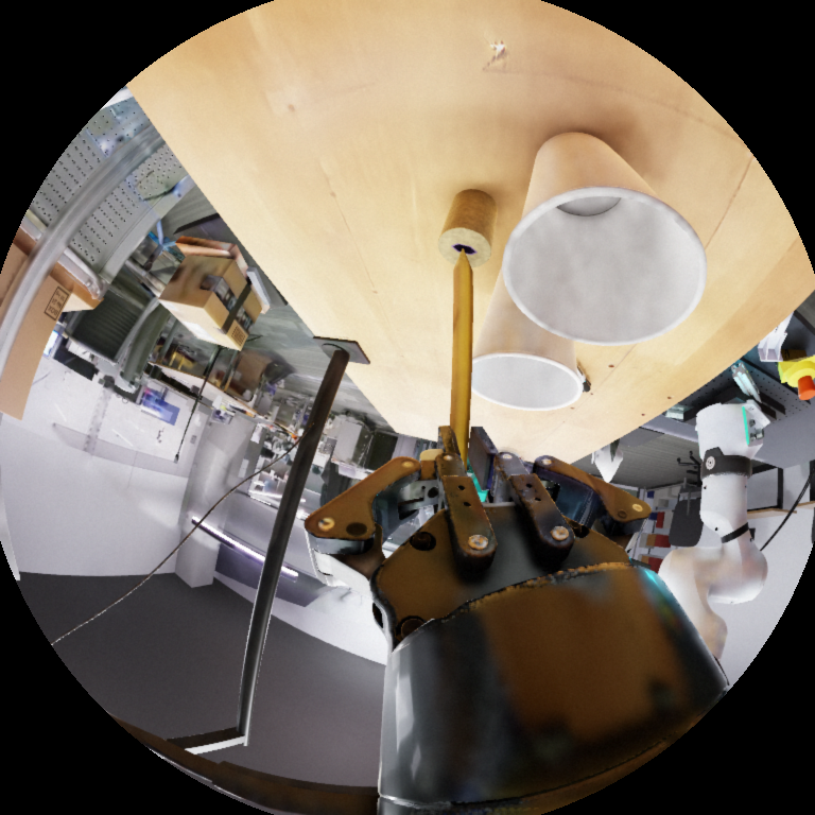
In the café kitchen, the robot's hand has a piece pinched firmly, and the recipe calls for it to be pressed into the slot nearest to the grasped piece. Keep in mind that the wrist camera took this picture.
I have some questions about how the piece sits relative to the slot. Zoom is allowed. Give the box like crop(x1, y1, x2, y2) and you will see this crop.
crop(410, 200, 520, 310)
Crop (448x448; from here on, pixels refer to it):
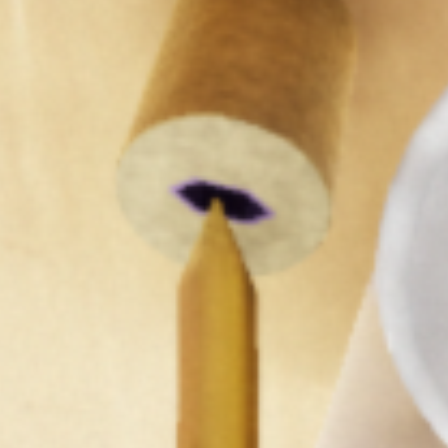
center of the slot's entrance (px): (221, 201)
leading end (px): (216, 200)
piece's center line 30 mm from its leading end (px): (218, 378)
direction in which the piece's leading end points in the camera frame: [0.03, -1.00, -0.09]
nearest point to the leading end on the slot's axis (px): (218, 214)
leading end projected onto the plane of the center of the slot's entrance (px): (219, 187)
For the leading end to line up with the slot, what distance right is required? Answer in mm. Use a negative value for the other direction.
+0.9
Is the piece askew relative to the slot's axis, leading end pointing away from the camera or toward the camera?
toward
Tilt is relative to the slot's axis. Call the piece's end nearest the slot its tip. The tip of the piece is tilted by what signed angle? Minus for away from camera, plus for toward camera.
+22°
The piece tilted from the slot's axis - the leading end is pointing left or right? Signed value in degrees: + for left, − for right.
+13
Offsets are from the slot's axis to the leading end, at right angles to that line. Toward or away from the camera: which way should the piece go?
Away from the camera
